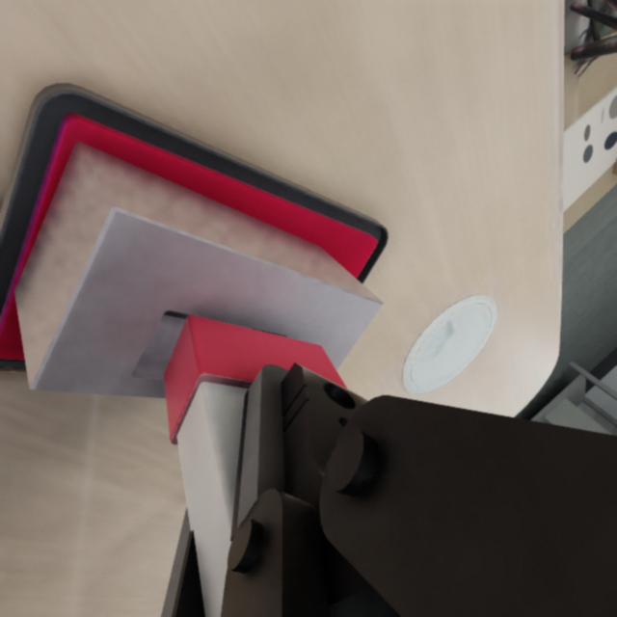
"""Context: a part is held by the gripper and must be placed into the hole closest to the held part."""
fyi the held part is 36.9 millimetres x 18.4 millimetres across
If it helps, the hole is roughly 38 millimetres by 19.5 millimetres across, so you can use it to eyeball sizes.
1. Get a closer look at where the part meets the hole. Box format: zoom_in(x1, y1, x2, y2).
zoom_in(70, 170, 380, 480)
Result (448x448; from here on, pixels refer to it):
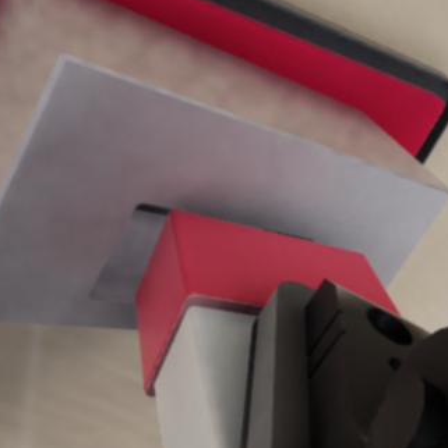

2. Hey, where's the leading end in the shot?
(255, 275)

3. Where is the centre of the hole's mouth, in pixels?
(211, 267)

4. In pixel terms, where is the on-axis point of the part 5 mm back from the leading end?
(261, 292)

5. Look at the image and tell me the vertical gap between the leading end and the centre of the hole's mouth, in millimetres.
5.9 mm

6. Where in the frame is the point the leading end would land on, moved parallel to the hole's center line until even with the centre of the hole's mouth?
(241, 254)

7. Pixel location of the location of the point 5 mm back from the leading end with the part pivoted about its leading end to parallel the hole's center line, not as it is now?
(267, 293)

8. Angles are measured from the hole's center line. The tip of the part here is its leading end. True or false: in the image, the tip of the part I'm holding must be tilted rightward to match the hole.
False

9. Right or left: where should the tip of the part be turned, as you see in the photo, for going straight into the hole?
left

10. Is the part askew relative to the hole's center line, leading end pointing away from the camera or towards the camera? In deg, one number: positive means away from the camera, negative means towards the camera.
+11

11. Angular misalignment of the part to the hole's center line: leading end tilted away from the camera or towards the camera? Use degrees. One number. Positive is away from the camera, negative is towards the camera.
+11

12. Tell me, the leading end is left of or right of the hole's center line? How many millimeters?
right, 5.6 mm

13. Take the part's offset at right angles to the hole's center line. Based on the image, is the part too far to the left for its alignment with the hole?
No

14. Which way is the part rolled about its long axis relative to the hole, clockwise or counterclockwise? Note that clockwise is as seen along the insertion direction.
counterclockwise

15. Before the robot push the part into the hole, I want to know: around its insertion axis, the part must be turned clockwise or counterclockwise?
Clockwise

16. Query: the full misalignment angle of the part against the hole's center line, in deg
14°
